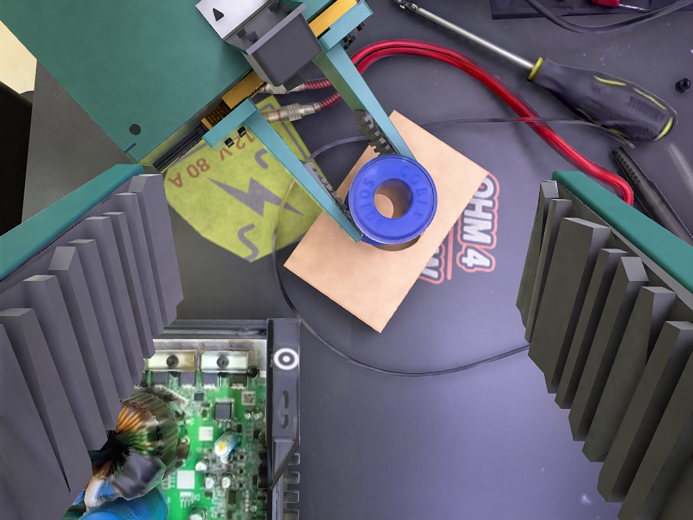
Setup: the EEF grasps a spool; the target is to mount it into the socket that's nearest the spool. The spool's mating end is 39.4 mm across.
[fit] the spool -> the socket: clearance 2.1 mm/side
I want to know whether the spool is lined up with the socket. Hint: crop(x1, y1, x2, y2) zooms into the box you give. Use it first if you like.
crop(300, 70, 510, 280)
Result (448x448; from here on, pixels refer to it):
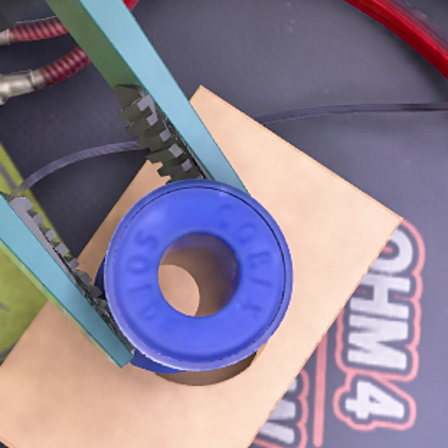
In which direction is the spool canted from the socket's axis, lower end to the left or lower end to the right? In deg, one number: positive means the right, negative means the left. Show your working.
Lower end at (167,297)
50 mm back along its center line: (199,278)
If it were straight, that would be at (182,245)
The difference has a component of 16.7 px to the right
At about 4.74 px/mm, that's 16.7 / 4.74 = 3.5 mm
Its back end leans asin(3.5 / 50) = 4° that way, so its lower end points to the left
Answer: -4
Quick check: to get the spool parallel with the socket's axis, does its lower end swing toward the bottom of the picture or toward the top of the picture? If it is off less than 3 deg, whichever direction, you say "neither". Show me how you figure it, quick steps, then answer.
Lower end at (167,297)
50 mm back along its center line: (199,278)
If it were straight, that would be at (182,245)
The difference has a component of 31.4 px toward the bottom of the picture
At about 4.64 px/mm, that's 31.4 / 4.64 = 6.8 mm
Its back end leans asin(6.8 / 50) = 8° that way, so its lower end points toward the top of the picture
Answer: Down
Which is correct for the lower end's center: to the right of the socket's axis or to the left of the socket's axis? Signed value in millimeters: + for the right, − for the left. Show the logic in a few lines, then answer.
Lower end at (167,297), socket at (196,307)
Gap along the axis ≈ 17.0 mm
Pushed straight in, it lands at (163,310)
Its miss has a component of 32.9 px to the left
Scale that way ≈ 3.62 px/mm
Offset = 32.9 / 3.62 = 9.1 mm
Answer: -9.1
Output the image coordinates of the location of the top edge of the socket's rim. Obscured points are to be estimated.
(195,230)
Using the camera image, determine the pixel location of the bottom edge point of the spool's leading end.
(166,373)
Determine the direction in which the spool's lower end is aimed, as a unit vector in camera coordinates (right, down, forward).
[-0.07, -0.02, 1.00]
